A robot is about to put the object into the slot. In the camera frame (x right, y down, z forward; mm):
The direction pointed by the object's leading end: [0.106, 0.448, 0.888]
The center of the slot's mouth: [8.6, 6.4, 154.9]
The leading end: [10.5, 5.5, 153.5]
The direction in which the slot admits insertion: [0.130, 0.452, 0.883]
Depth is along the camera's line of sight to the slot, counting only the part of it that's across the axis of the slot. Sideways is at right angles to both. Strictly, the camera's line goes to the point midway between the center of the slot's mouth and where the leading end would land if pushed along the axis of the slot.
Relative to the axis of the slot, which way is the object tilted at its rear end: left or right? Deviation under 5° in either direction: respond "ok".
ok
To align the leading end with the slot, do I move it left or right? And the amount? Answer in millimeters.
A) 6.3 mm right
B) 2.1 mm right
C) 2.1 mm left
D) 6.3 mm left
C
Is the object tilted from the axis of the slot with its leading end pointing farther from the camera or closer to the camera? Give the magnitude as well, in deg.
Farther, 1°
